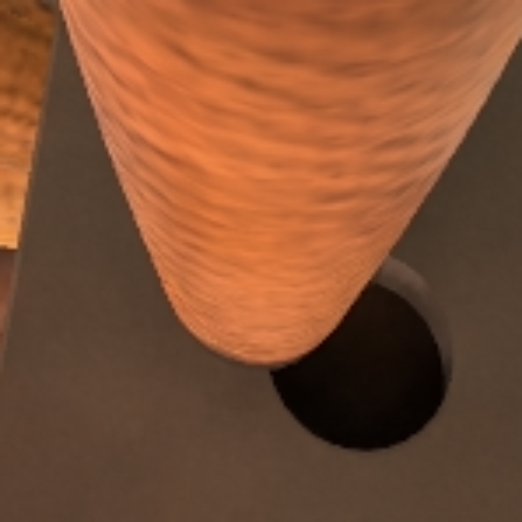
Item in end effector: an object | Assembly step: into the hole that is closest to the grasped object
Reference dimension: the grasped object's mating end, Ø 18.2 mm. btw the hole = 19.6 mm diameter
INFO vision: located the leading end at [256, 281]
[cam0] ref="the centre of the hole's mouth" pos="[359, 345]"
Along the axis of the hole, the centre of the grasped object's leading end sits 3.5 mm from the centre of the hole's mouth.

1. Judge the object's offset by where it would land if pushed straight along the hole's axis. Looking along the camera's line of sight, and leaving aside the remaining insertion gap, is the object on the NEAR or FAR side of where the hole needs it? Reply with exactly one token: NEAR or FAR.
FAR
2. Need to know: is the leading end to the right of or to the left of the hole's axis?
Left
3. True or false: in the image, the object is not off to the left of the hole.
False
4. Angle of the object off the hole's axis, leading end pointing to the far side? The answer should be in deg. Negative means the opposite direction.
4
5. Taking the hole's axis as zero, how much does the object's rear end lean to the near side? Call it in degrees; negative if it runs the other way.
4
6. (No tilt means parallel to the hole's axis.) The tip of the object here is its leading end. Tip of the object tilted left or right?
Left
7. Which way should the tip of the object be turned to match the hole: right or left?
Right
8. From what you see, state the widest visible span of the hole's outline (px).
204
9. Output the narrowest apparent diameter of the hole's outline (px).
185
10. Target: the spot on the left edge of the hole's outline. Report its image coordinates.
[265, 330]
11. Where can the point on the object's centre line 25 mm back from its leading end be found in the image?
[262, 219]
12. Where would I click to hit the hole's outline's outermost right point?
[453, 360]
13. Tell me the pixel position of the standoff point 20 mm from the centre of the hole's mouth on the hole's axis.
[370, 287]
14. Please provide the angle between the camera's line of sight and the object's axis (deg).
12
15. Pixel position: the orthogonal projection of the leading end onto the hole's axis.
[360, 336]
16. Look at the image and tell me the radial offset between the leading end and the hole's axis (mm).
11.9
